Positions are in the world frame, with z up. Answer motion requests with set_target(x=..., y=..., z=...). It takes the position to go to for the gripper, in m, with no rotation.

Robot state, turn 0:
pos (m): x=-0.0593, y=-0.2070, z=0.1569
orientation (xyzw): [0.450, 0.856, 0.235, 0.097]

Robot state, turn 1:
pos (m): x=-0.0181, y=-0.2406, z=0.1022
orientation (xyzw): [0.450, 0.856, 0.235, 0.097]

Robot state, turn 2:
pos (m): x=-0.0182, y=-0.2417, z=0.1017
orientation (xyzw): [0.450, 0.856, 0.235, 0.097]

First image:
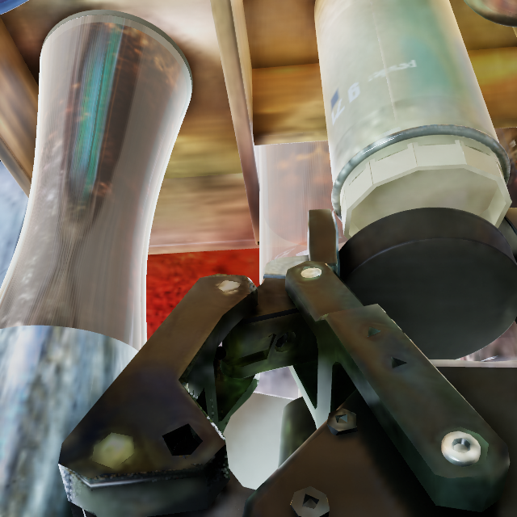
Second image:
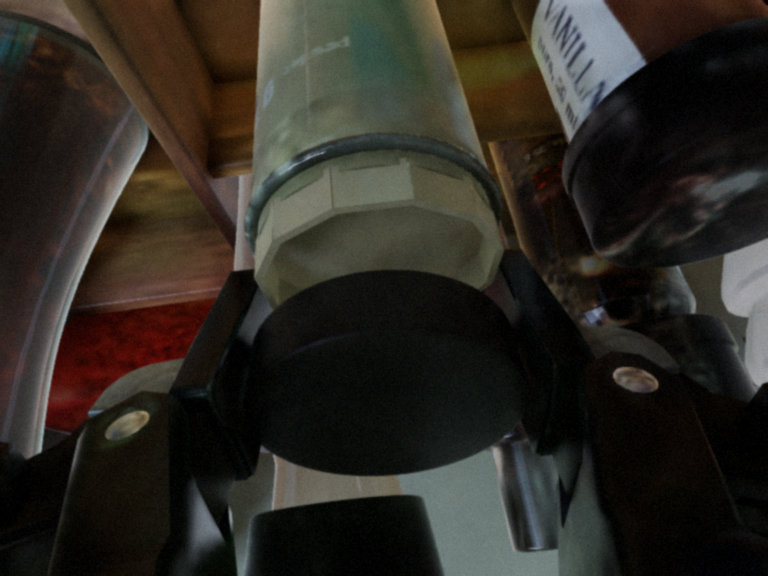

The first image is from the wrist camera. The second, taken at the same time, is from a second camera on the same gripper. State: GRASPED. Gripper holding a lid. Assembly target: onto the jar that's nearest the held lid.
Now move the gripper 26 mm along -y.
set_target(x=-0.0182, y=-0.2677, z=0.1017)
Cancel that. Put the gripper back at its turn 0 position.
set_target(x=-0.0593, y=-0.2070, z=0.1569)
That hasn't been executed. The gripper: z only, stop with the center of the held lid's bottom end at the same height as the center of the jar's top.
set_target(x=-0.0182, y=-0.2417, z=0.0906)
